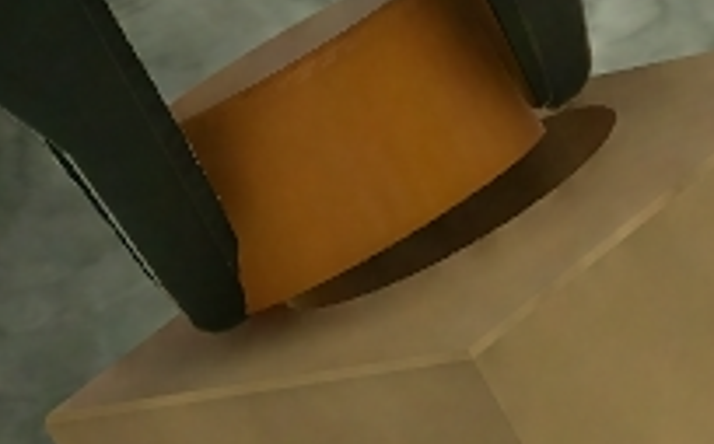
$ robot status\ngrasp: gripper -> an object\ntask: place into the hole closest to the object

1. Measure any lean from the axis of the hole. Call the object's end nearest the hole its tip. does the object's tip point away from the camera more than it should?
no
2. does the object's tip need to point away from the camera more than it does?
yes
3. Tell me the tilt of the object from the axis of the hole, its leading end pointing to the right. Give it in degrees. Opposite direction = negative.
0
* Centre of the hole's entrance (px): (450, 206)
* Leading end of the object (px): (386, 220)
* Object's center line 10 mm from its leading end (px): (320, 109)
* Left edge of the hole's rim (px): (285, 302)
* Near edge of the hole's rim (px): (472, 243)
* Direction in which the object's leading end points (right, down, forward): [0.50, 0.85, 0.16]
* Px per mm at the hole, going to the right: 13.0
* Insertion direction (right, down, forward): [0.49, 0.84, 0.25]
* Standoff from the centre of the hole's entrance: 1.6 mm
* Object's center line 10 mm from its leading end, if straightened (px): (321, 110)
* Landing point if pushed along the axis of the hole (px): (396, 238)
